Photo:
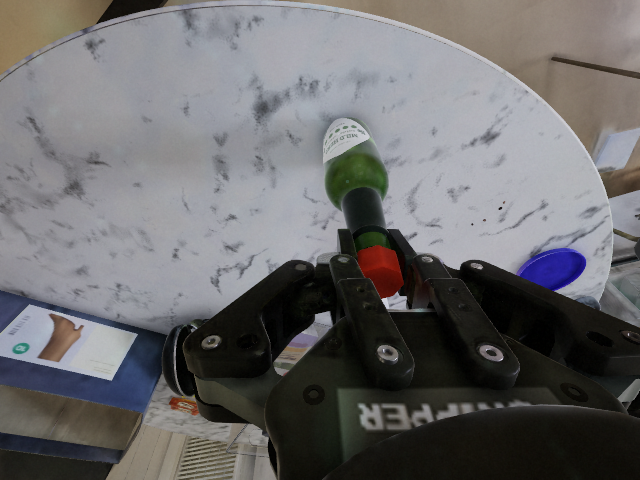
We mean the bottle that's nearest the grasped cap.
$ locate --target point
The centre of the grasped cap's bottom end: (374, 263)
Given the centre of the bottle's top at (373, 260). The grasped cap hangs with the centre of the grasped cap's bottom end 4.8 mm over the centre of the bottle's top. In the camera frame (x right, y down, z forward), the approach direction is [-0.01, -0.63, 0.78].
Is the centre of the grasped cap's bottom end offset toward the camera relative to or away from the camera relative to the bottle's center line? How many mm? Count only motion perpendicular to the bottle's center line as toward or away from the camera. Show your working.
Leading end at (374, 263), bottle at (373, 260)
Gap along the axis ≈ 4.8 mm
Pushed straight on, it lands at (373, 257)
Its miss has a component of 3.0 px toward the camera
Scale that way ≈ 1.38 px/mm
Offset = 3.0 / 1.38 = 2.2 mm
So: Toward, 2.2 mm
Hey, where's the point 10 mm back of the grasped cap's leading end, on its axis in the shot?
(377, 277)
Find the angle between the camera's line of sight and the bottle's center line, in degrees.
44°
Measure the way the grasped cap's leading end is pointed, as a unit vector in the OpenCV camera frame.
[-0.01, -0.62, 0.78]
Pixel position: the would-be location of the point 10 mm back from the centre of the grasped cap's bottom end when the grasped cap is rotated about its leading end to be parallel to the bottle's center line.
(377, 278)
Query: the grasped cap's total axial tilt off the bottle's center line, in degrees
1°
